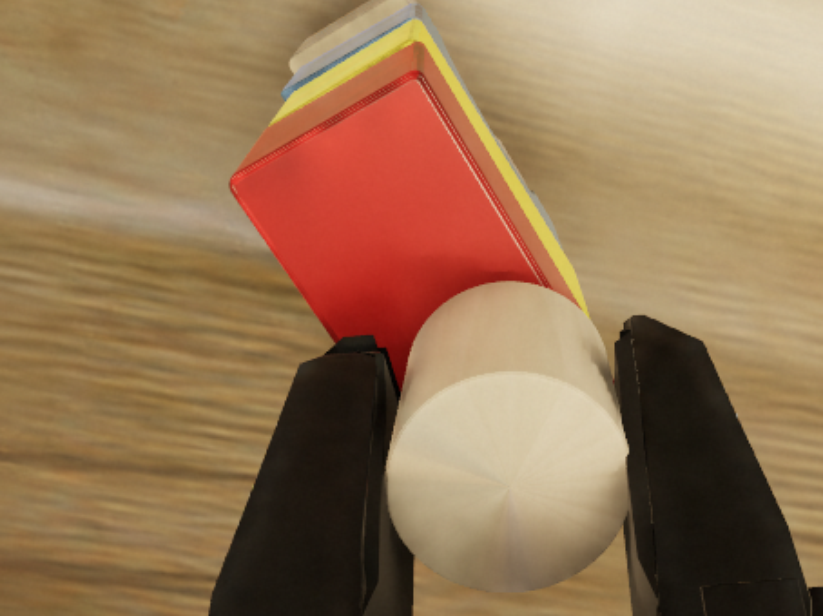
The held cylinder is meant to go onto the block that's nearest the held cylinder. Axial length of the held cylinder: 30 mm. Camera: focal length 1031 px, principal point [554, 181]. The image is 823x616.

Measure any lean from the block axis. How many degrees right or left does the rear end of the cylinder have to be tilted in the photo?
3° right.
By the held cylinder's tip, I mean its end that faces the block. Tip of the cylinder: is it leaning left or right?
Right.
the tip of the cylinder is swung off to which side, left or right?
right
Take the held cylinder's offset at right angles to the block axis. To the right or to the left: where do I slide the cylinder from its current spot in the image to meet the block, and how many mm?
To the left, 9 mm
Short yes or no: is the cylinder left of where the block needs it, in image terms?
No
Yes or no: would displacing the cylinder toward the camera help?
Yes
